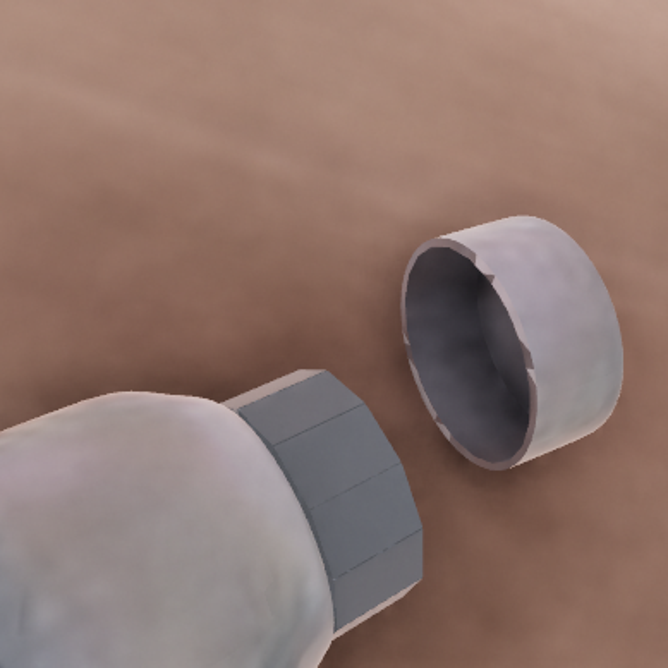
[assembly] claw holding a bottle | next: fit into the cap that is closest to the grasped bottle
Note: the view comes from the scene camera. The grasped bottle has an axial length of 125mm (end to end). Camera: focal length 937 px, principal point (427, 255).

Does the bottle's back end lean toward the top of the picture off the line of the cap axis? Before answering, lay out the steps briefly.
Leading end at (350, 480)
30 mm back along its center line: (141, 590)
If it were straight, that would be at (131, 567)
The difference has a component of 24.2 px toward the bottom of the picture
At about 8.49 px/mm, that's 24.2 / 8.49 = 2.9 mm
Its back end leans asin(2.9 / 30) = 6° that way, so its leading end points toward the top of the picture
=> No
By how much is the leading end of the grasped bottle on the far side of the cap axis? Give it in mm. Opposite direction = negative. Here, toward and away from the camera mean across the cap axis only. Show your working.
Leading end at (350, 480), cap at (461, 355)
Gap along the axis ≈ 25.3 mm
Pushed straight in, it lands at (501, 421)
Its miss has a component of 14.1 px nearer to the camera
Scale that way ≈ 3.13 px/mm
Offset = 14.1 / 3.13 = 4.5 mm
=> -4.5
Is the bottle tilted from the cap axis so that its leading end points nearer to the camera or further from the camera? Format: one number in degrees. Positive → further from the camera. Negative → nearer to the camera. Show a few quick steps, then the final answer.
If it were straight, the bottle would be seen about 71° from end-on
It's seen about 67° from end-on
Its back end leans 71 - 67 = 4° nearer to the camera, so its leading end points further from the camera
=> +4
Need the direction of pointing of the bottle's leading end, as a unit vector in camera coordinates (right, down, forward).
[0.78, -0.31, 0.54]
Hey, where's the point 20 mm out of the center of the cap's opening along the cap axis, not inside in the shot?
(346, 394)
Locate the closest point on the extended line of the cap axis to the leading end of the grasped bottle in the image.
(313, 406)
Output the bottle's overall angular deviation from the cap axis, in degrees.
7°
